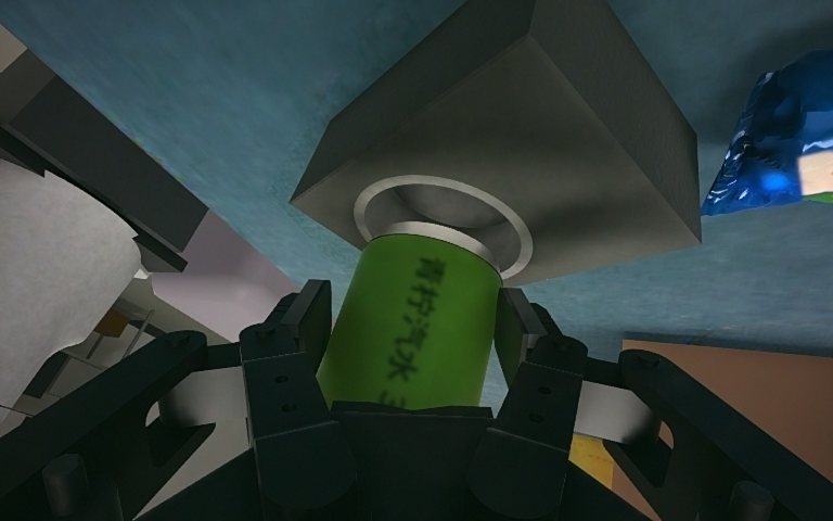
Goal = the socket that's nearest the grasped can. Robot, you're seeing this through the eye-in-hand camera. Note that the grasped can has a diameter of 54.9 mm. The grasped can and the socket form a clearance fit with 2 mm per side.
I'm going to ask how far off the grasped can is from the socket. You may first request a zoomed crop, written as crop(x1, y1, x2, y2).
crop(360, 130, 690, 460)
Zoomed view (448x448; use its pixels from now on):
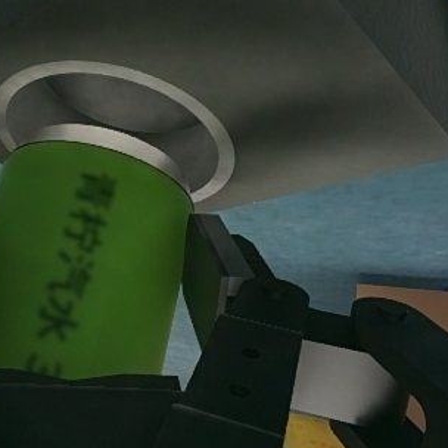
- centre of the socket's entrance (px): (109, 145)
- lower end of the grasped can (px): (103, 171)
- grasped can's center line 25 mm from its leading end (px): (80, 252)
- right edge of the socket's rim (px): (214, 175)
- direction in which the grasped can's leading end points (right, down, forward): [0.27, -0.86, 0.43]
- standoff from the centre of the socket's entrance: 2 mm
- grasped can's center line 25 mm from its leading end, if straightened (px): (81, 250)
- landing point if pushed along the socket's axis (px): (105, 165)
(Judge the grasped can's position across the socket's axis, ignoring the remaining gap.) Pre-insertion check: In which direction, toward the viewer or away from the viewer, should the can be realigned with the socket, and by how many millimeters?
Toward the viewer, 10 mm
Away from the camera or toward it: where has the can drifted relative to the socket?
Away from it
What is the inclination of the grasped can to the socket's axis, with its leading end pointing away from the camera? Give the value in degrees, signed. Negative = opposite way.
-4
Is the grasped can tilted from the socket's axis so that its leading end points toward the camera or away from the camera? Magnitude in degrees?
4° toward
